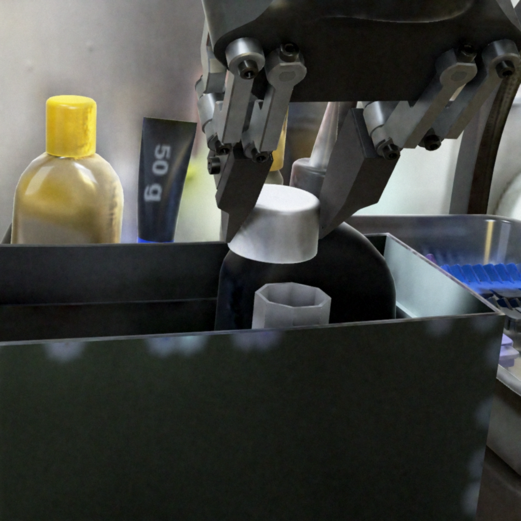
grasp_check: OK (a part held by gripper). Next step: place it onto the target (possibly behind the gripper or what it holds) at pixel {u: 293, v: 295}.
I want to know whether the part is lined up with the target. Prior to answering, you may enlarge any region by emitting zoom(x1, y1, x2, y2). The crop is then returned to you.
zoom(120, 160, 360, 400)
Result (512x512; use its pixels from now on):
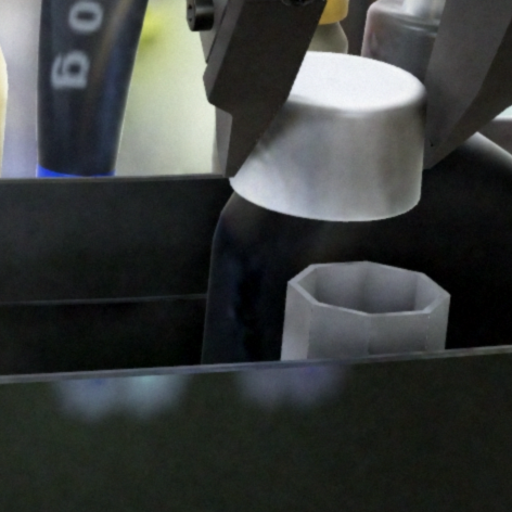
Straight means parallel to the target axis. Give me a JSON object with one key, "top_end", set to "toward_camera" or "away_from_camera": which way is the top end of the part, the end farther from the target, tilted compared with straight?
{"top_end": "toward_camera"}
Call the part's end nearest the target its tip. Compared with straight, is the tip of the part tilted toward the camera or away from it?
The tip is tilted 1.8° away from the camera.
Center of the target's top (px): (370, 288)
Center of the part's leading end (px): (325, 188)
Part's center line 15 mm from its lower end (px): (332, 102)
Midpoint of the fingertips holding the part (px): (316, 154)
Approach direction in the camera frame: [-0.09, 0.94, 0.32]
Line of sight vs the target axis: 70.1 deg
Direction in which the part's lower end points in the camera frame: [-0.08, 0.93, 0.35]
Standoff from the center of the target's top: 17.1 mm
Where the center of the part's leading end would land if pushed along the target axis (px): (316, 284)
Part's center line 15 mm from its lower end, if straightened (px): (333, 102)
